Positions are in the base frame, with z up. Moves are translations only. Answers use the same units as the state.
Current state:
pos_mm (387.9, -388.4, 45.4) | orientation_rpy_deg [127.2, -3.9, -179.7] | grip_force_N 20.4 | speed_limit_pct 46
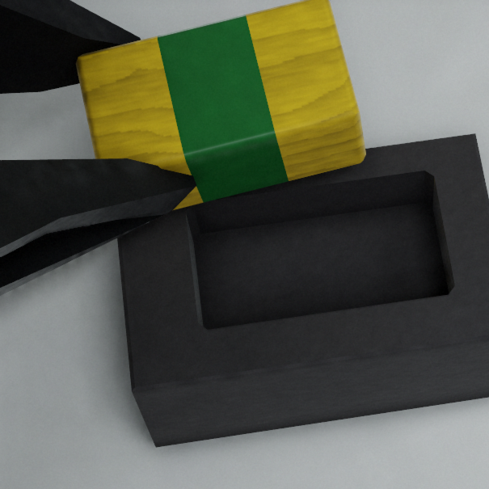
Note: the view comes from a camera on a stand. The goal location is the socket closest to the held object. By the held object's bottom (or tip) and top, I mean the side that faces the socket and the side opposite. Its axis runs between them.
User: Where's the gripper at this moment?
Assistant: (387.9, -388.4, 45.4)
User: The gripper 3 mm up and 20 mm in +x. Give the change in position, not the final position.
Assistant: (20.0, 0.0, 3.0)
